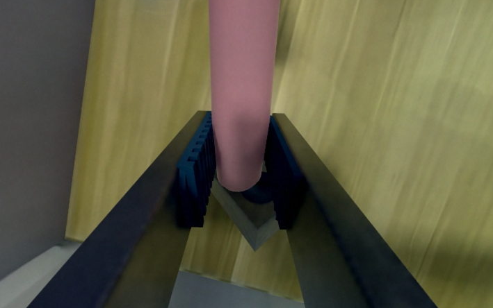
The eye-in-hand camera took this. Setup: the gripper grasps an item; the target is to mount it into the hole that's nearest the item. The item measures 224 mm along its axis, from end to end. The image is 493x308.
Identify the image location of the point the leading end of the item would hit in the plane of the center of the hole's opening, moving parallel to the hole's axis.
(239, 192)

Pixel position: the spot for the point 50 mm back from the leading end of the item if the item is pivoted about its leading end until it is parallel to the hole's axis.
(238, 82)

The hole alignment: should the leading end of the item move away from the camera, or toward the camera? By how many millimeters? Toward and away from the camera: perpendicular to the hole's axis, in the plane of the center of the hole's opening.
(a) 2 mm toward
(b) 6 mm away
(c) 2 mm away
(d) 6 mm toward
b

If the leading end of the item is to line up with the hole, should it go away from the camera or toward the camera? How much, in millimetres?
away, 6 mm

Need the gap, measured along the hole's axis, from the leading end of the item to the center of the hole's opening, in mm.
13 mm

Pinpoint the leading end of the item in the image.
(239, 177)

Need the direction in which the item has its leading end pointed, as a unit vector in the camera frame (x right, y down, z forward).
[-0.03, 0.81, 0.58]

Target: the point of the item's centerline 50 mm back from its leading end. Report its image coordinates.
(240, 82)

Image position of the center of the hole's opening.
(260, 186)
